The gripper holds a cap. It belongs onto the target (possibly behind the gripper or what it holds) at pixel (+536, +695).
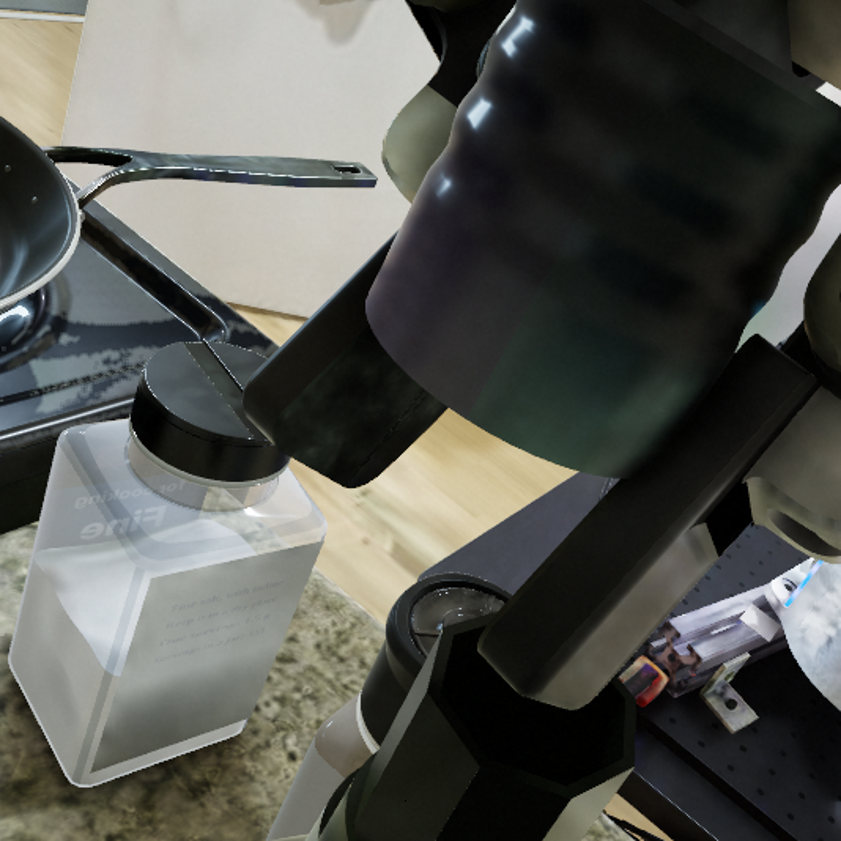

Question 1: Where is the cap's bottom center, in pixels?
(521, 373)

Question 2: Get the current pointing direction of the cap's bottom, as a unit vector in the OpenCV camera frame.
[-0.49, 0.79, 0.37]

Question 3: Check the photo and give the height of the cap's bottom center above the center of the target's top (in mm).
34.7

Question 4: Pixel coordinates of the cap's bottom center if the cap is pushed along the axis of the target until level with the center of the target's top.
(397, 626)

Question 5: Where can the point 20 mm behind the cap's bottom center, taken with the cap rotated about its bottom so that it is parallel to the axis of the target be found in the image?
(615, 182)

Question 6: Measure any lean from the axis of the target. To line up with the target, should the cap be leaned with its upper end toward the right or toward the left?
Its upper end should be leaned toward the left.

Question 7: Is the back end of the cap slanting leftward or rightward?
It slants rightward.

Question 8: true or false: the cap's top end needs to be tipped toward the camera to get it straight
true

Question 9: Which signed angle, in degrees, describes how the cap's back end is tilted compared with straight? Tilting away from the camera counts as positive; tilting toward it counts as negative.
+8°
